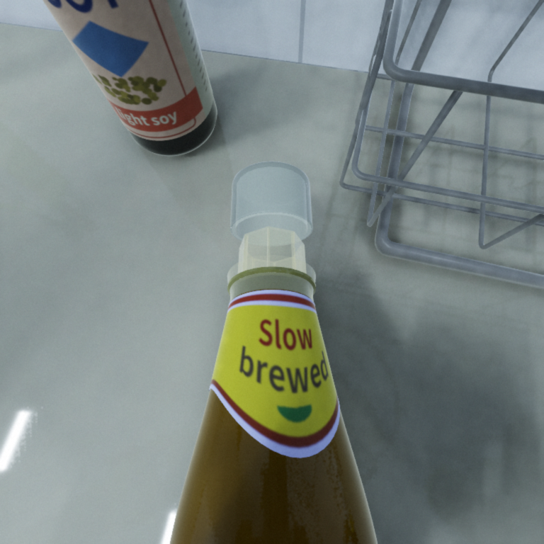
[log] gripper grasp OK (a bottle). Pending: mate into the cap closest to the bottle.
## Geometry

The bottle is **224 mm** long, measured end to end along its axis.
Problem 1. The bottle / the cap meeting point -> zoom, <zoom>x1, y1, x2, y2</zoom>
<zoom>100, 130, 420, 450</zoom>
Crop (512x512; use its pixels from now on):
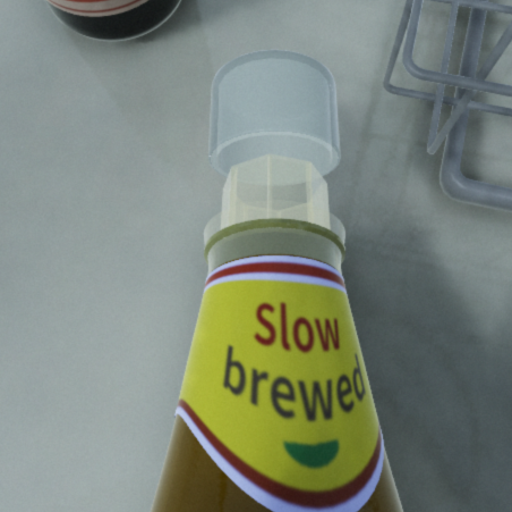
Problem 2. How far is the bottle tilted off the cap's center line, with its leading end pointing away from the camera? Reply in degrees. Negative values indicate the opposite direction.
13
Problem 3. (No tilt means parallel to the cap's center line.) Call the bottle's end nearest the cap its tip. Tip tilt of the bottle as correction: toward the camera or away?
As correction, the tip should be tilted 13° toward the camera.
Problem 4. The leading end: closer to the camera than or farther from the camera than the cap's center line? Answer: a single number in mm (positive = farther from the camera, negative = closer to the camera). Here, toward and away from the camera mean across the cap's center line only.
6.8
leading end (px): (274, 186)
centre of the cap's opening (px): (274, 161)
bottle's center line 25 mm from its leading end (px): (275, 276)
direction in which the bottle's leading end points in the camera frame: [-0.01, -0.87, 0.49]
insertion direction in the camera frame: [-0.01, -0.96, 0.29]
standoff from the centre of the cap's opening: 3.6 mm
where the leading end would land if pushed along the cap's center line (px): (274, 173)
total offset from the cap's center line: 6.8 mm
